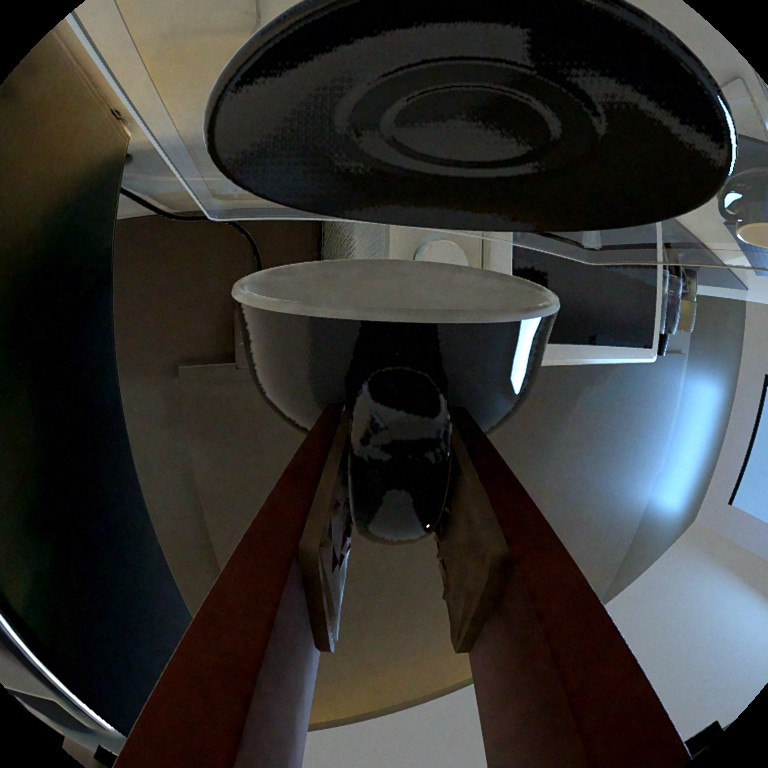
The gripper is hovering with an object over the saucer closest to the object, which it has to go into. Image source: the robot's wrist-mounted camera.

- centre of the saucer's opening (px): [472, 178]
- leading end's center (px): [396, 270]
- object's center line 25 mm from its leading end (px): [394, 340]
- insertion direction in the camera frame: [0.02, -0.97, -0.24]
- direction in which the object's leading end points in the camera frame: [0.03, -0.90, -0.43]
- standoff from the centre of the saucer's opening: 29.8 mm
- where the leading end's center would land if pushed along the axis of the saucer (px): [398, 187]

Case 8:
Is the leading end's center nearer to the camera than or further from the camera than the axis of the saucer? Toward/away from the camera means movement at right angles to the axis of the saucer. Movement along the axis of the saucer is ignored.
further

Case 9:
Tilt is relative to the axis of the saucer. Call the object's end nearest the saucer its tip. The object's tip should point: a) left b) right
a

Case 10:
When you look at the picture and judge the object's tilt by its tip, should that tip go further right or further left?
The tip should go further left.

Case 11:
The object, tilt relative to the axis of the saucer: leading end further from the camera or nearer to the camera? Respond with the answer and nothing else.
nearer

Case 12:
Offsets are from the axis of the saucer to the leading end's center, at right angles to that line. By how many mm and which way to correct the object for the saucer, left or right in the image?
23.9 mm right

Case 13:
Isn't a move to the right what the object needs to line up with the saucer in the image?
Yes
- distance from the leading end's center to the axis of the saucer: 25.9 mm
